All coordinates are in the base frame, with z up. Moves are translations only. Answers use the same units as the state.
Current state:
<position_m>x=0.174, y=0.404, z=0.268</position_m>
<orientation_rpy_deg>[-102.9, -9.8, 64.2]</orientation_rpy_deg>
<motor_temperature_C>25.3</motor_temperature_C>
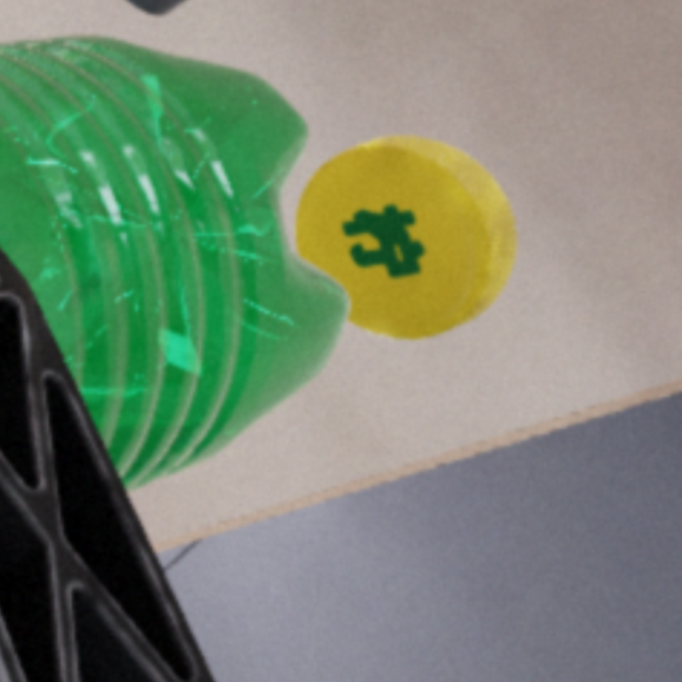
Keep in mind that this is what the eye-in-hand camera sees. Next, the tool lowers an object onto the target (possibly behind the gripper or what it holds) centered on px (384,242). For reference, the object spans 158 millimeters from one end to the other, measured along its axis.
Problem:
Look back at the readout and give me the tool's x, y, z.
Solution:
x=0.174, y=0.404, z=0.268
